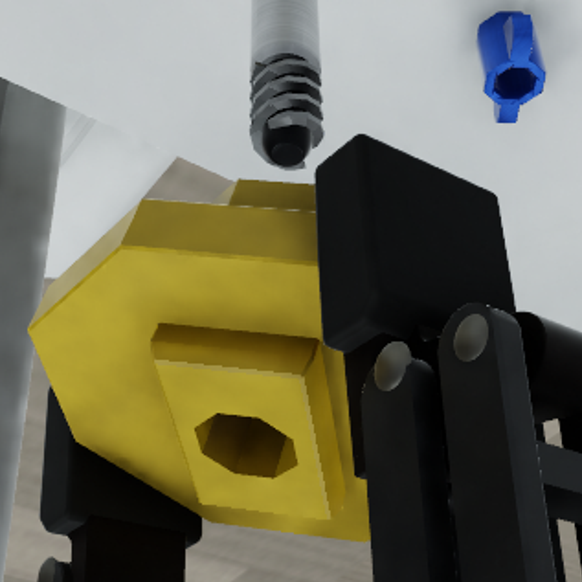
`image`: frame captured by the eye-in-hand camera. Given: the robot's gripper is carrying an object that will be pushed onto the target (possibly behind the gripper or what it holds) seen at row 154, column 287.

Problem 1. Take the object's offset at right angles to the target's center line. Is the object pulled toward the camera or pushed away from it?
pulled
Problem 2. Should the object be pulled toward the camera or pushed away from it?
pushed
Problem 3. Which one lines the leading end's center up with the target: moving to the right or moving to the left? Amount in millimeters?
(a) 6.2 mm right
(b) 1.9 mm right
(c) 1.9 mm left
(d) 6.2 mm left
c
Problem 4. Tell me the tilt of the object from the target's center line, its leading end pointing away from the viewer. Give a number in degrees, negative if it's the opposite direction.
4
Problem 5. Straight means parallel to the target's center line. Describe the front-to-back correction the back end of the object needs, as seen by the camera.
Leaning away from the camera
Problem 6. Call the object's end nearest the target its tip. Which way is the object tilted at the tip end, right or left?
Right
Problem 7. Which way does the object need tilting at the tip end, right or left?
Left
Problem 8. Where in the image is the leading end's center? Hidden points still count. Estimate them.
[304, 268]
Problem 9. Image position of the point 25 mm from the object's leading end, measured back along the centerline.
[250, 435]
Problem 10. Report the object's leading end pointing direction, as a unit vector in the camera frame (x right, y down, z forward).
[0.20, -0.74, 0.64]
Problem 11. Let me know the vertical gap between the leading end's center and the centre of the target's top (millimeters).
25.2 mm
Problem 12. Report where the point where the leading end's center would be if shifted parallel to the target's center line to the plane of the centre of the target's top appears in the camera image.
[300, 121]
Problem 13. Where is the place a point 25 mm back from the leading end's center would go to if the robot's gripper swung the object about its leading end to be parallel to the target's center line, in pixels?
[309, 448]
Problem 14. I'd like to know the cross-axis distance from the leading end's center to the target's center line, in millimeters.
6.3 mm
